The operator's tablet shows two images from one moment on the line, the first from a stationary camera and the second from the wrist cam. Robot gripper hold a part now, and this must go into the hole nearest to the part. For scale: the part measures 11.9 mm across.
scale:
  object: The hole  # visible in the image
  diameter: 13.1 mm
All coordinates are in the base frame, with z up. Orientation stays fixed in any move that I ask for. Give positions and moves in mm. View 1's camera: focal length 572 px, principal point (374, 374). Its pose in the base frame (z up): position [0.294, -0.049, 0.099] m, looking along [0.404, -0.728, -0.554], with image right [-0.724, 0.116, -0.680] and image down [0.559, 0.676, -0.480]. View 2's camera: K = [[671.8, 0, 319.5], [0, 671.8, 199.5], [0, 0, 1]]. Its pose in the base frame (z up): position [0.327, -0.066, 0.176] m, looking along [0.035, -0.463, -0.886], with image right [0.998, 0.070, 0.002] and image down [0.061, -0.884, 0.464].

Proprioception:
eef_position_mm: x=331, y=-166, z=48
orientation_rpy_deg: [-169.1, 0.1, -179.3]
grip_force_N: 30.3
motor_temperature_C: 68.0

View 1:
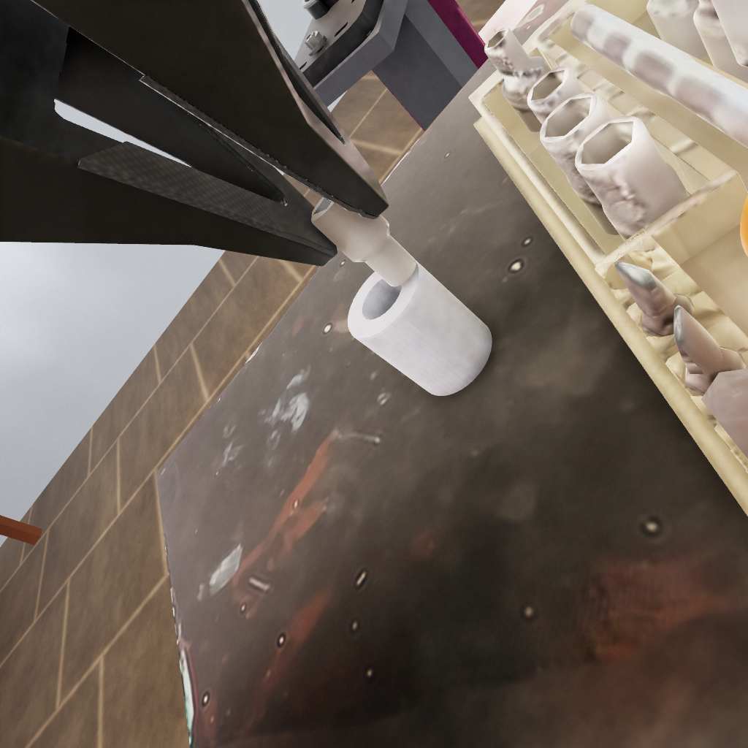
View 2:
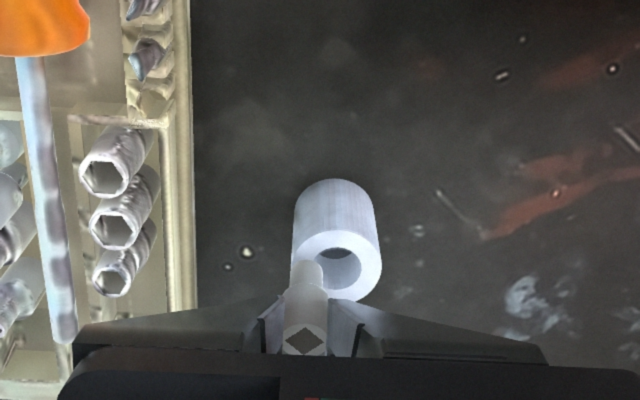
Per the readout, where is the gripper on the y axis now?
-166
